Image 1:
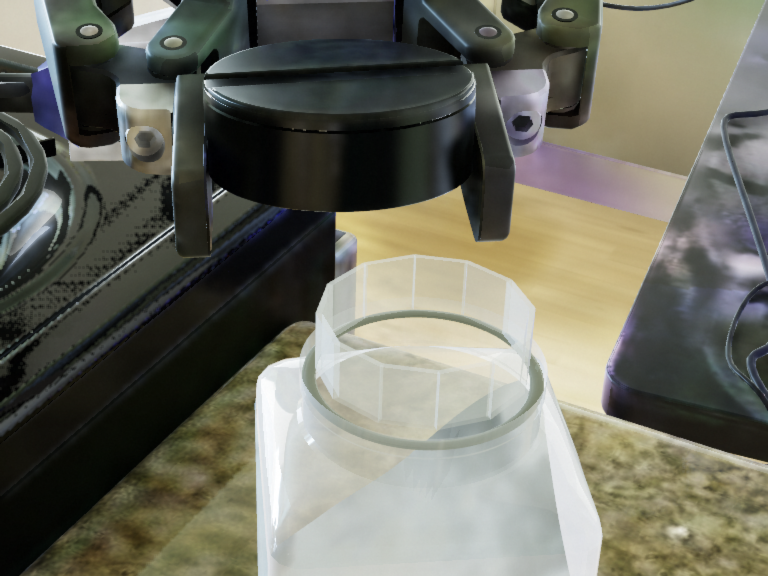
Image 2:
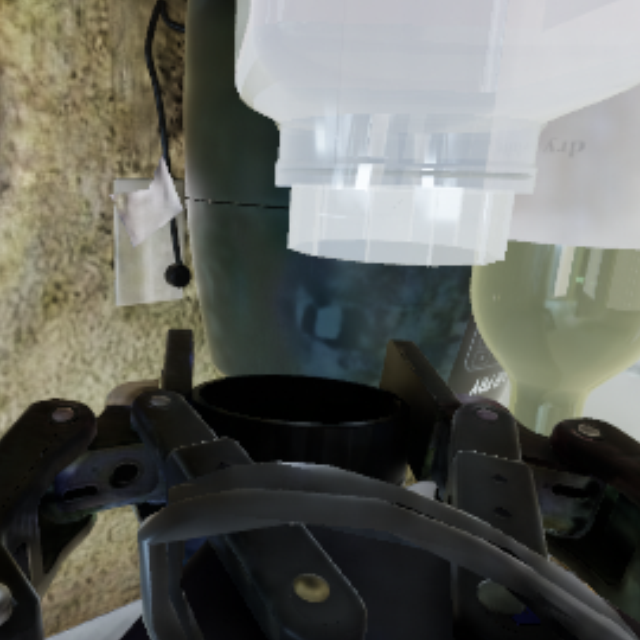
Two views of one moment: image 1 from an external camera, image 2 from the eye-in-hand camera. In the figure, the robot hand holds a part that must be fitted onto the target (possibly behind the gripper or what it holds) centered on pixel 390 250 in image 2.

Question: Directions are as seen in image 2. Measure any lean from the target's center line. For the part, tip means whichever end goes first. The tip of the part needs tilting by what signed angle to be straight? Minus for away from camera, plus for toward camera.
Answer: +7°

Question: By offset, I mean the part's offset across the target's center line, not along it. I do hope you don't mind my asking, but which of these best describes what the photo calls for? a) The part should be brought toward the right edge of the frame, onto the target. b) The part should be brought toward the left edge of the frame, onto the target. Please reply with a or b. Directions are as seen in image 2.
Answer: a

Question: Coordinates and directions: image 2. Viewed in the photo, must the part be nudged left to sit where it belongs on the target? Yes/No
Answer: No
